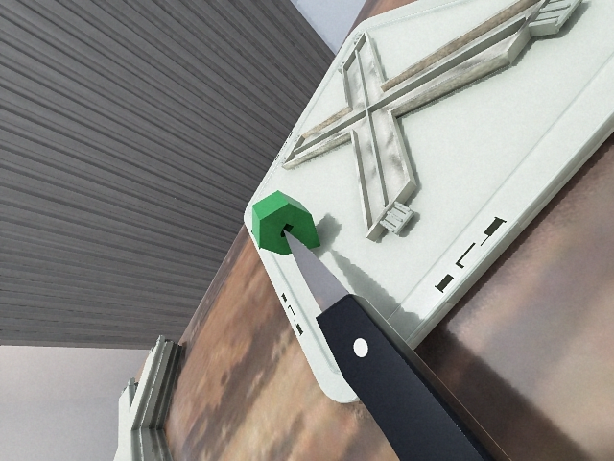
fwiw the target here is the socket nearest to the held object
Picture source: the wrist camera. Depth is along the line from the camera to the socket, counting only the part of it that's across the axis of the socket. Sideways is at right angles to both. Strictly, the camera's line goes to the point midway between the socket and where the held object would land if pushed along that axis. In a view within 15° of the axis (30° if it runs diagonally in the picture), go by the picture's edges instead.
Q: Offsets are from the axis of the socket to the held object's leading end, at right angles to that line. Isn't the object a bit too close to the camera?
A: Yes

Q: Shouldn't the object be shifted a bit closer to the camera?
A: No
